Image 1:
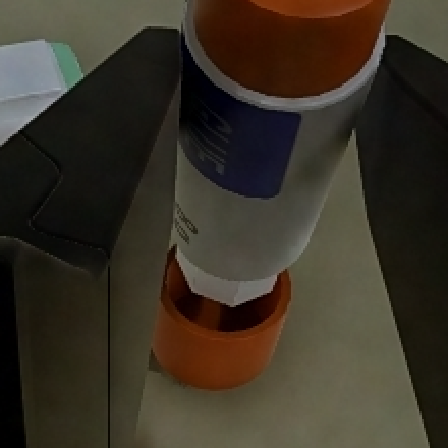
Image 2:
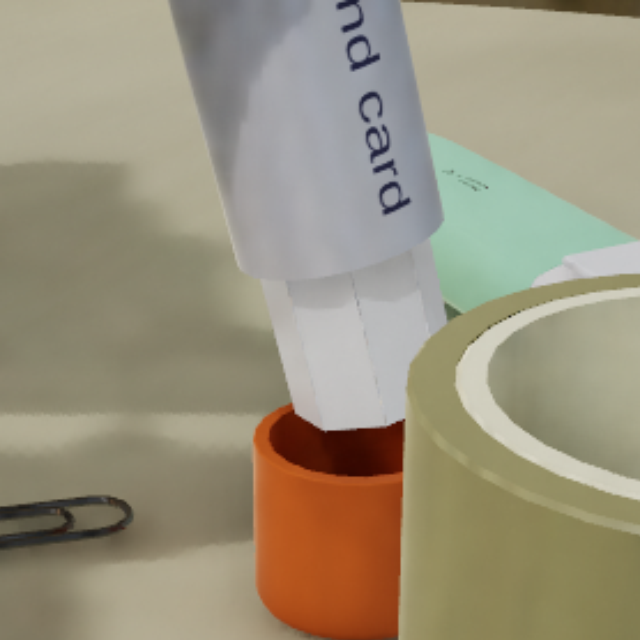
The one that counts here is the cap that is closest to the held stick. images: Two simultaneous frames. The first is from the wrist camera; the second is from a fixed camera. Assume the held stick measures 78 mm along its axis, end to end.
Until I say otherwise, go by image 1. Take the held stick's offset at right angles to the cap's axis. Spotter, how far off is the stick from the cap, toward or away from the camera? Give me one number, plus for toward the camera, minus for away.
-2.0 mm

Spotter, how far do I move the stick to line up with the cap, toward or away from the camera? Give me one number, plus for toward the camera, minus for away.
+2.0 mm

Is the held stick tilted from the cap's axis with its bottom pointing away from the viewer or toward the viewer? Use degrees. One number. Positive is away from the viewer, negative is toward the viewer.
+13

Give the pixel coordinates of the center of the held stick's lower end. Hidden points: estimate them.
x=230, y=256

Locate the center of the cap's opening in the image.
x=224, y=283

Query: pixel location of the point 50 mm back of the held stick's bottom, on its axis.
x=268, y=96

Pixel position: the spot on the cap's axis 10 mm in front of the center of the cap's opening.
x=231, y=248

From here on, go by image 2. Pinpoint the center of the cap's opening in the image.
x=356, y=435

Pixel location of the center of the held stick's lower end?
x=376, y=392

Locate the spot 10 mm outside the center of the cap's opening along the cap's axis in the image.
x=358, y=345

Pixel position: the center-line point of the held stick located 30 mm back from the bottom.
x=308, y=105

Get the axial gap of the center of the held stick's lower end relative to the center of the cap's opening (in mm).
5.0 mm

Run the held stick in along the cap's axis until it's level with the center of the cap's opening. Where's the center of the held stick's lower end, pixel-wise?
x=375, y=437

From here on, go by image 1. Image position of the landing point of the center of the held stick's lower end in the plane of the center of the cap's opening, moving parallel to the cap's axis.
x=227, y=273
